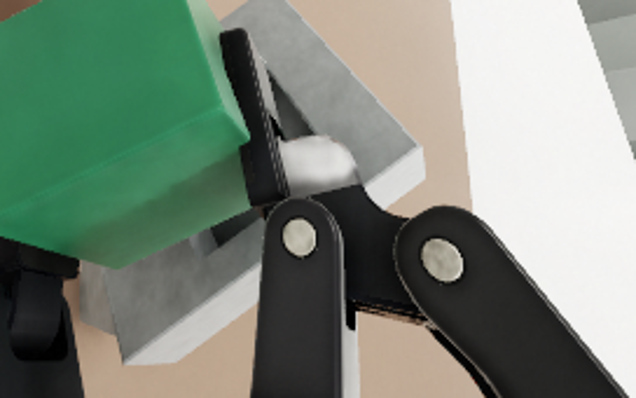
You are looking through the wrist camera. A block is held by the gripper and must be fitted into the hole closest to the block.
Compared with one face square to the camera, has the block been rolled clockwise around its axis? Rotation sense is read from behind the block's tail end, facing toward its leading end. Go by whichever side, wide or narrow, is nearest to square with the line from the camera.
Yes
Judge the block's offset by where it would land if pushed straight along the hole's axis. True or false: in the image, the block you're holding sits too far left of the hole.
True
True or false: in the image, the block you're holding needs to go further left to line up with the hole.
False
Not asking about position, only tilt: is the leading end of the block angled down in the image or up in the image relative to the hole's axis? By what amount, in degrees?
1° down
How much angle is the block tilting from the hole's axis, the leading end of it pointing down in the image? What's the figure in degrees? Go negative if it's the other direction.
1
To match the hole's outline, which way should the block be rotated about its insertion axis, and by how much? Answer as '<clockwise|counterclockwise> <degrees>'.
counterclockwise 10
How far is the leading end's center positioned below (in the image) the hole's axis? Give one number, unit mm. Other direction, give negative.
8
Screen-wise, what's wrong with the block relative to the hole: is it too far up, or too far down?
It's too far down on the screen.
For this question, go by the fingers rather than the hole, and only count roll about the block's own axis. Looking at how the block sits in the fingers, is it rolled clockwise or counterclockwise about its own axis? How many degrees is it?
9° counterclockwise
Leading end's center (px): (180, 140)
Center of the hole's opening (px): (229, 139)
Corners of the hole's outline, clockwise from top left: (143, 122), (252, 45), (338, 161), (198, 262)
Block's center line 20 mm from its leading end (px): (147, 111)
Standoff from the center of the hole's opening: 27 mm
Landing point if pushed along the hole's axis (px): (216, 168)
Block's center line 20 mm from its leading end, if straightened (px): (146, 113)
